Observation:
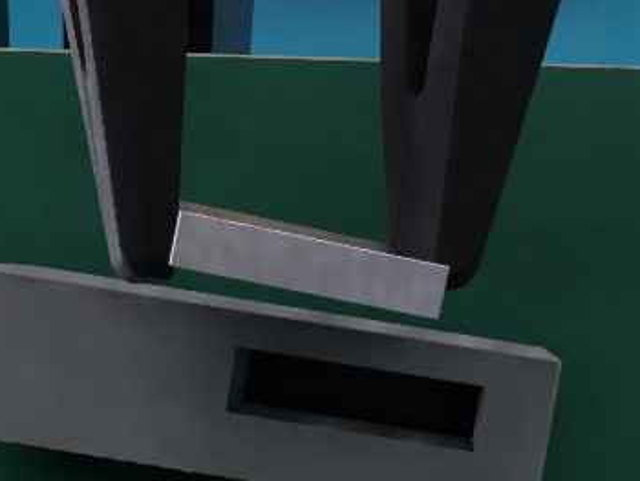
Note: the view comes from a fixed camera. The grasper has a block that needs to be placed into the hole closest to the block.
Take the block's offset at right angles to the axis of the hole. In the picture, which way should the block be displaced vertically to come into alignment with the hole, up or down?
Down

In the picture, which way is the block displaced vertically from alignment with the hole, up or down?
Up

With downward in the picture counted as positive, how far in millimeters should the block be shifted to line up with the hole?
+13.0 mm

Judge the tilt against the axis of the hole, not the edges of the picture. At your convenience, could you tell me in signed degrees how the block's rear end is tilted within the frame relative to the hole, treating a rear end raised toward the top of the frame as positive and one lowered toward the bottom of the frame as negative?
-5.6°

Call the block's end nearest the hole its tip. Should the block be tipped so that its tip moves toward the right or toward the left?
Its tip should move toward the right.

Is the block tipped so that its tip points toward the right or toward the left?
Its tip points toward the left.

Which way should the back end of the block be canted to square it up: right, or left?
It should be canted left.

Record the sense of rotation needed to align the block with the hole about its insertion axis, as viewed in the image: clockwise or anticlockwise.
anticlockwise

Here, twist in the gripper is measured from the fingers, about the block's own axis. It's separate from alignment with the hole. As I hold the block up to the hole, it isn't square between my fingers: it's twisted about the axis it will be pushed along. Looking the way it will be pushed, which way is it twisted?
Clockwise

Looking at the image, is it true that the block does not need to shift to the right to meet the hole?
No

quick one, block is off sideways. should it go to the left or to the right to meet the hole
to the right

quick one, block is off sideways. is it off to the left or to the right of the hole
to the left
